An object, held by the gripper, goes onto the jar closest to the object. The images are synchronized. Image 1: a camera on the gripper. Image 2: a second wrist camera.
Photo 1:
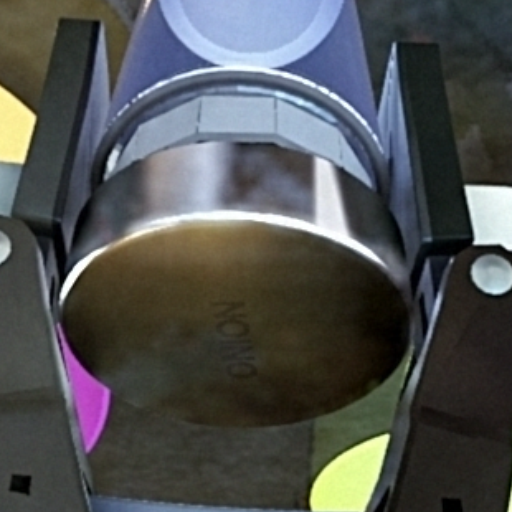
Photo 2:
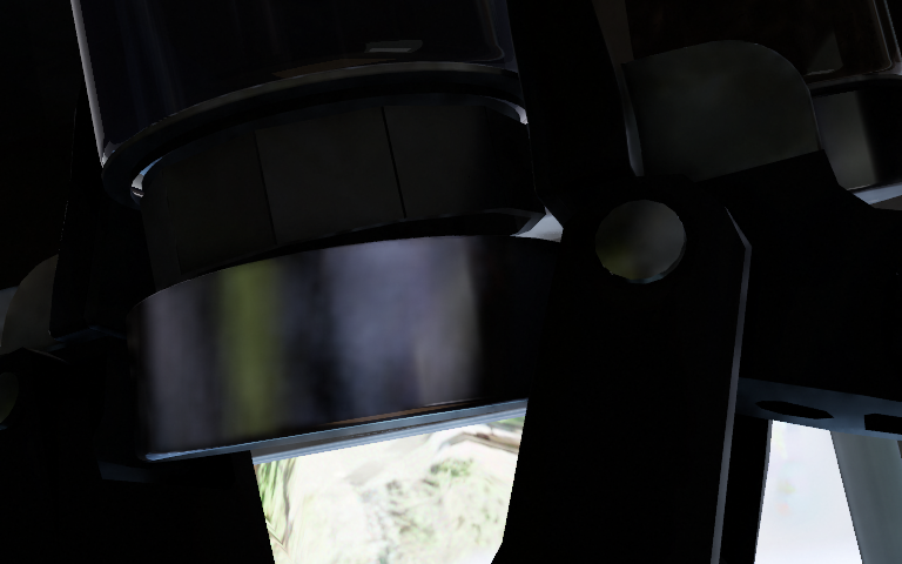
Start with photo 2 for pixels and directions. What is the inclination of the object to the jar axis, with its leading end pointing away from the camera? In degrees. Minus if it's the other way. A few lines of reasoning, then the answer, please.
Leading end at [365, 299]
10 mm back along its center line: [379, 400]
If it were straight, that would be at [386, 399]
The difference has a component of 0.7 px closer to the camera
At about 0.62 px/mm, that's 0.7 / 0.62 = 1.1 mm
Its tail end leans asin(1.1 / 10) = 6° that way, so its leading end points farther from the camera
Answer: 6

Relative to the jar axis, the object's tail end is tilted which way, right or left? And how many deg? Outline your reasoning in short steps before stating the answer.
Leading end at [365, 299]
10 mm back along its center line: [379, 400]
If it were straight, that would be at [386, 399]
The difference has a component of 7.0 px left
At about 10.42 px/mm, that's 7.0 / 10.42 = 0.7 mm
Its tail end leans asin(0.7 / 10) = 4° that way, so its leading end points right
Answer: Left, 4°

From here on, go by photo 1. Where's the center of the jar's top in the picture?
[237, 245]

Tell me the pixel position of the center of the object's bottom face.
[238, 264]

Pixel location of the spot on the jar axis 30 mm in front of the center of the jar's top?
[231, 415]

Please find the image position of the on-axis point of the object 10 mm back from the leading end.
[236, 323]

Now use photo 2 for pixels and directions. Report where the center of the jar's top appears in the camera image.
[358, 260]

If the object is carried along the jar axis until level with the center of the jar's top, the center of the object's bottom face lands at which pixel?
[357, 260]

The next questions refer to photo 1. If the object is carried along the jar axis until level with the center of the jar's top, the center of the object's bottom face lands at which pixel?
[238, 245]

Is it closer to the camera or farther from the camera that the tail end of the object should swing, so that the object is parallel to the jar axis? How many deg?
Closer, 7°

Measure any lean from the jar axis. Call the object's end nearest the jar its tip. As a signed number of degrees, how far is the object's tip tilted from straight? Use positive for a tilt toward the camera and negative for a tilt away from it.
+7°
